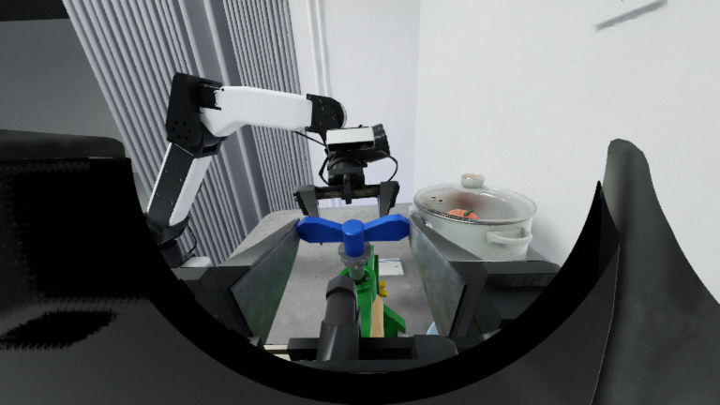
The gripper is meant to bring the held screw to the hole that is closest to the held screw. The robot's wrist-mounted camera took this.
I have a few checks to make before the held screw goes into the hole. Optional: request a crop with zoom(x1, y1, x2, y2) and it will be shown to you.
zoom(310, 220, 410, 320)
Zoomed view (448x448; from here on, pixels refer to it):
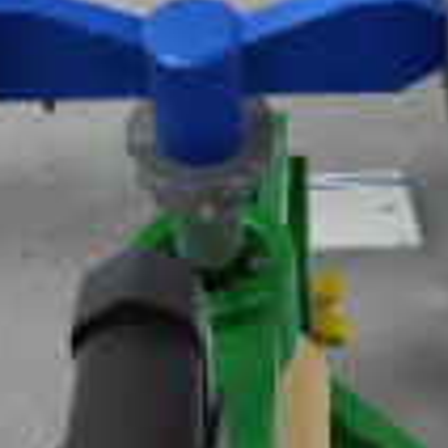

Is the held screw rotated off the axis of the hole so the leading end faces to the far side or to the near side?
far side

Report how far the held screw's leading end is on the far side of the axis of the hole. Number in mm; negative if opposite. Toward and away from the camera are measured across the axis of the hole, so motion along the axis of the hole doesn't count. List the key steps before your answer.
Leading end at [210, 244], hole at [210, 249]
Gap along the axis ≈ 2.7 mm
Pushed straight in, it lands at [211, 256]
Its miss has a component of 7.7 px to the near side
Scale that way ≈ 3.85 px/mm
Offset = 7.7 / 3.85 = 2.0 mm
Answer: -2.0

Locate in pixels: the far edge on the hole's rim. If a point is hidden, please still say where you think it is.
[208, 212]

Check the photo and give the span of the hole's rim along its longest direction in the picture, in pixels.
113 px

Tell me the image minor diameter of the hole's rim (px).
76 px

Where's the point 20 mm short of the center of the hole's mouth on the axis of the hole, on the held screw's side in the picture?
[204, 155]

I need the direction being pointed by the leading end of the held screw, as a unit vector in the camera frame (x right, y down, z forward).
[0.04, 0.80, 0.60]

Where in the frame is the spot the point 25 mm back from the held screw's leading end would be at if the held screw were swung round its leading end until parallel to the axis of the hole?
[201, 123]
